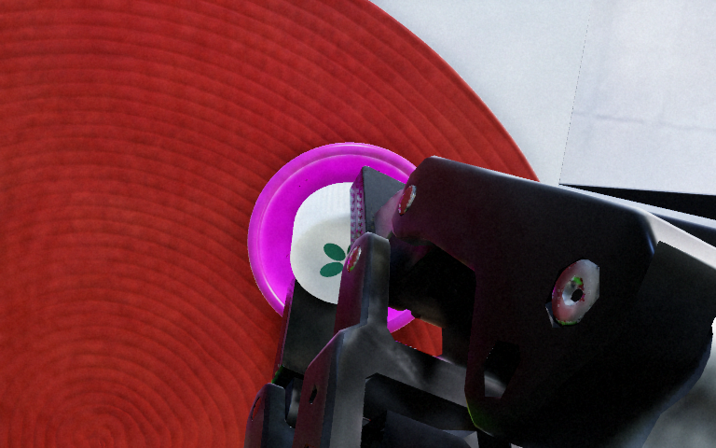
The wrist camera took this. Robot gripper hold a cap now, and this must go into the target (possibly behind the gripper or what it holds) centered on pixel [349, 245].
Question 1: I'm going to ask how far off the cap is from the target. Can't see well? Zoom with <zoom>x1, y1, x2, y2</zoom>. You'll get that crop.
<zoom>200, 20, 580, 400</zoom>
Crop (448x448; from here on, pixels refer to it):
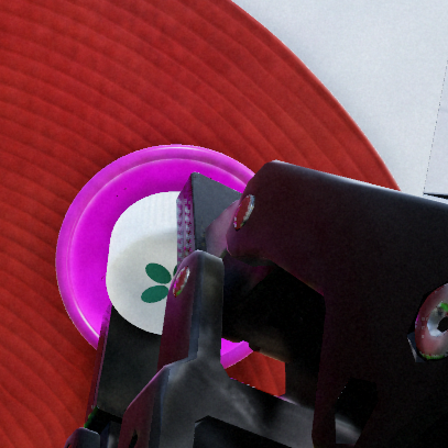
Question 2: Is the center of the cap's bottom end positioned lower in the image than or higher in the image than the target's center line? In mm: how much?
Higher, 6.3 mm
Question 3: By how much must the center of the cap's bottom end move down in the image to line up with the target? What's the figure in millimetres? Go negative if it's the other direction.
6.3
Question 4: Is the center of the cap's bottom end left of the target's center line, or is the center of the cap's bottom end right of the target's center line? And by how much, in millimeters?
Left, 0.4 mm
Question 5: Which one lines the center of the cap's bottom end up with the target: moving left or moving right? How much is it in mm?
Right, 0.4 mm
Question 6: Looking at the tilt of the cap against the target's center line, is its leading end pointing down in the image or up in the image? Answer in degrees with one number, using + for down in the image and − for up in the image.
-24
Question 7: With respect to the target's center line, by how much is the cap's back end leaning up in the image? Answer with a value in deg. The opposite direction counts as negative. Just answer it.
-24
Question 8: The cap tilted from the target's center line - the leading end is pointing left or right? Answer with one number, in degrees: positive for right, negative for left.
-1
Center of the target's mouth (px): (175, 265)
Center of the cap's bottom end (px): (173, 245)
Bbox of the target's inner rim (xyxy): [67, 158, 283, 368]
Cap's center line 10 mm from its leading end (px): (174, 269)
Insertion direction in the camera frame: [-0.01, -0.14, 0.99]
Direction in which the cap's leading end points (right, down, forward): [-0.02, -0.54, 0.84]
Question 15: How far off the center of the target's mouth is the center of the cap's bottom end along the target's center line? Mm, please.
Hard to tell from nearly end-on: roughly 0 to 18 mm. A look from the side would settle it.
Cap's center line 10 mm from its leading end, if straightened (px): (173, 252)
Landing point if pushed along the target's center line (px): (174, 240)
